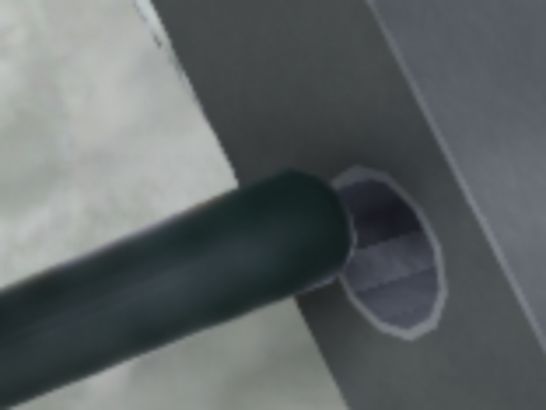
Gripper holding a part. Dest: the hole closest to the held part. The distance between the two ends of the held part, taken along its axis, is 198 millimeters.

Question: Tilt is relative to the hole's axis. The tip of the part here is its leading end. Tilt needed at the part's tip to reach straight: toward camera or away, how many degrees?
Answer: Away, 7.4°

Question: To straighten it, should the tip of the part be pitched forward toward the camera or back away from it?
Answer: The tip should be pitched back away from the camera.

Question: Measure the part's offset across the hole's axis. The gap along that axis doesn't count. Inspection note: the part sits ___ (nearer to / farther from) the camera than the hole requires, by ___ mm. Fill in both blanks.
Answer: Farther from, 3.3 mm

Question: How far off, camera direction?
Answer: 3.3 mm too far from the camera.

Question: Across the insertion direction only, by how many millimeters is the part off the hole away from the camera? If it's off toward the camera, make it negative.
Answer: +3.3 mm

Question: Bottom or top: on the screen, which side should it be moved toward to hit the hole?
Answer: bottom

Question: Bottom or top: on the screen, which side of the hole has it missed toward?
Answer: top

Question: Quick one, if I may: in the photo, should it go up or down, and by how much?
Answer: Down, 5.6 mm

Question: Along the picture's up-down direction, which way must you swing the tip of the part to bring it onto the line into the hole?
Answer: Downward

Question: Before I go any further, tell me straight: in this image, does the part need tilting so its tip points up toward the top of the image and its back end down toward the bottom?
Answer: No
